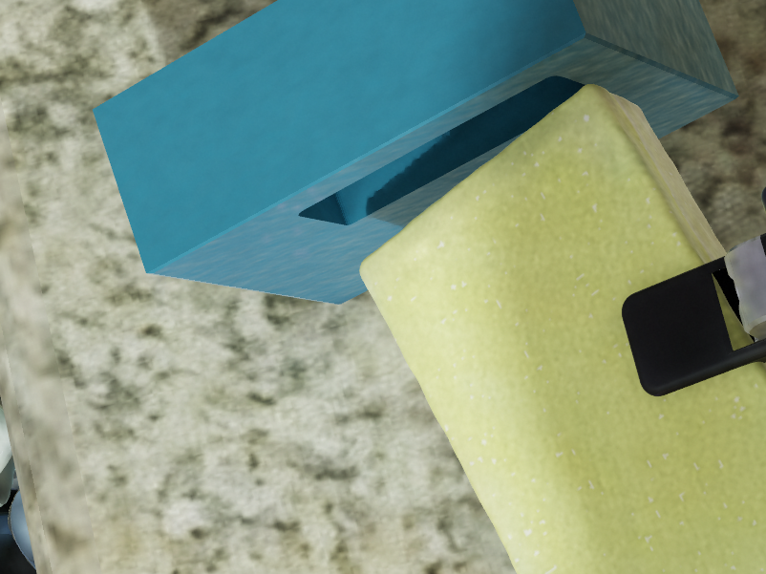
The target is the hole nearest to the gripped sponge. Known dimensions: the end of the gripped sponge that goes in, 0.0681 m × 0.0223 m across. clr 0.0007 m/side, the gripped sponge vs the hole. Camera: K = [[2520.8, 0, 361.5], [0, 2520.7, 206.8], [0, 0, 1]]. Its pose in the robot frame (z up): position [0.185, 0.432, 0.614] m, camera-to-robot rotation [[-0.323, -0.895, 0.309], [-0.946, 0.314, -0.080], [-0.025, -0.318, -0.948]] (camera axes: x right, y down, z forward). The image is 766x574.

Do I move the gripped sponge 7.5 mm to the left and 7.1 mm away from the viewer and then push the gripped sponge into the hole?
Not yet. Swing the gripped sponge's back end 8° to the left and 9° away from the viewer, pivoting on its leading end. Then make that move, and slide it straight in.
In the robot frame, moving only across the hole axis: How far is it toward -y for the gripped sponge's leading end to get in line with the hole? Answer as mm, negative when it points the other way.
-6.5
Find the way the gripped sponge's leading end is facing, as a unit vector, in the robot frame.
[0.98, 0.11, -0.16]
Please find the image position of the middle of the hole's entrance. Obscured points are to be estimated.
[446, 153]
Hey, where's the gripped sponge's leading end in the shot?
[492, 180]
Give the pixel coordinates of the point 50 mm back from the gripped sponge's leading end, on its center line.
[599, 369]
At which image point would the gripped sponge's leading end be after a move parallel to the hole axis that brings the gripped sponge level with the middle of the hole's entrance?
[474, 131]
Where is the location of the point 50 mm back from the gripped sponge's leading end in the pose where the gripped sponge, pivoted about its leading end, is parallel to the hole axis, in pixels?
[573, 392]
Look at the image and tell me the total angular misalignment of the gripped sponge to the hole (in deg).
11°
